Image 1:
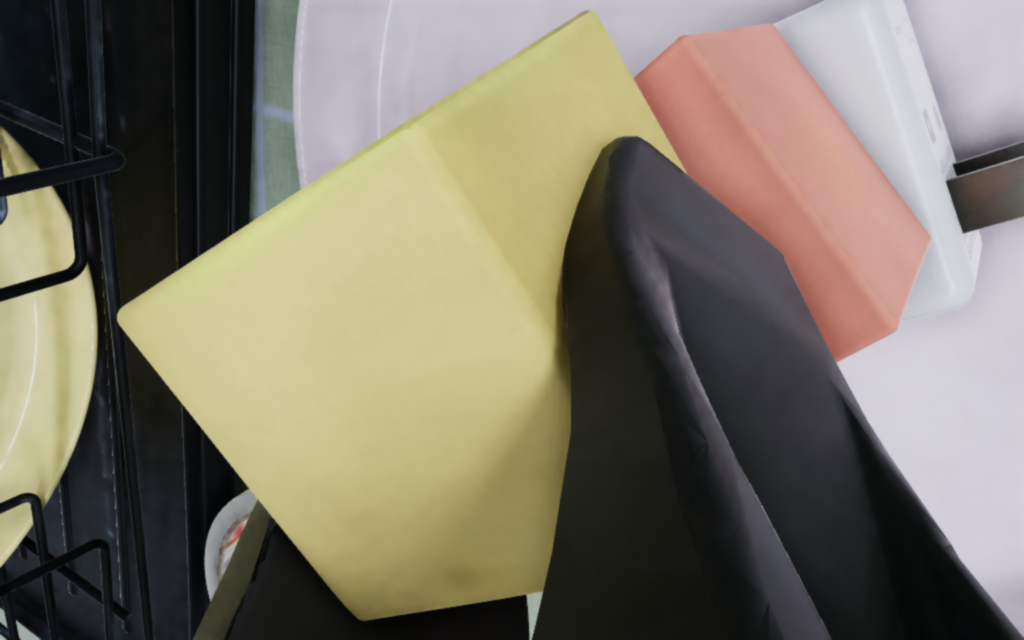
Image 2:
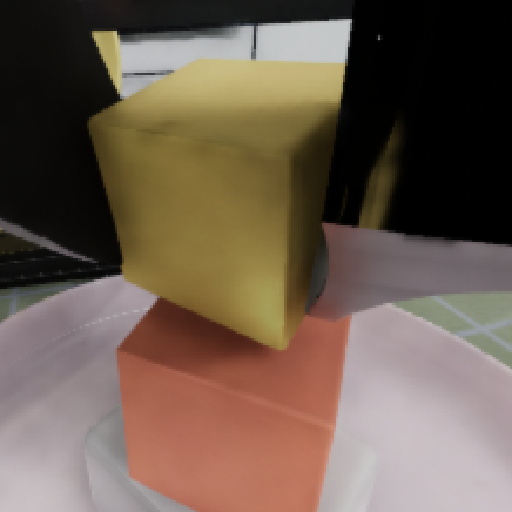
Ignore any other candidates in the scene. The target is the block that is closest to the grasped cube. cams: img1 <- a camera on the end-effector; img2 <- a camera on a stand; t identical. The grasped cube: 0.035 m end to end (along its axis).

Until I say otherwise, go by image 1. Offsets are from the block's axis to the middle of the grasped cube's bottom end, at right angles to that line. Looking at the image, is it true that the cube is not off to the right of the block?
Yes
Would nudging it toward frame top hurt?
Yes
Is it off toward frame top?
Yes
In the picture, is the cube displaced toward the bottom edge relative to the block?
No
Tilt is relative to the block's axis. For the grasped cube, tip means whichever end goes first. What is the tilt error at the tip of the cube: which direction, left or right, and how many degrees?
Left, 7°
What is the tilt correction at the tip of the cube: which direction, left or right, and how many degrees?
Right, 7°
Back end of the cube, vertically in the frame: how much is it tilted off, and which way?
9°, down
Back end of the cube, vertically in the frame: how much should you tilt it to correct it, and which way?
9°, up
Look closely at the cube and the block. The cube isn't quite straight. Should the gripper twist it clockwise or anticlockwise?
anticlockwise
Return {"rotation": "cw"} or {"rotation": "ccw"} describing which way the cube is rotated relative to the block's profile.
{"rotation": "cw"}
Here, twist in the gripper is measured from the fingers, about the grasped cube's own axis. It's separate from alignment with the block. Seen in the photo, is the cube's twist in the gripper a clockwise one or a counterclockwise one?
It's a clockwise twist.
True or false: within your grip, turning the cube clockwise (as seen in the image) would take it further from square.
True
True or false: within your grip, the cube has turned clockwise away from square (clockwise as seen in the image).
True
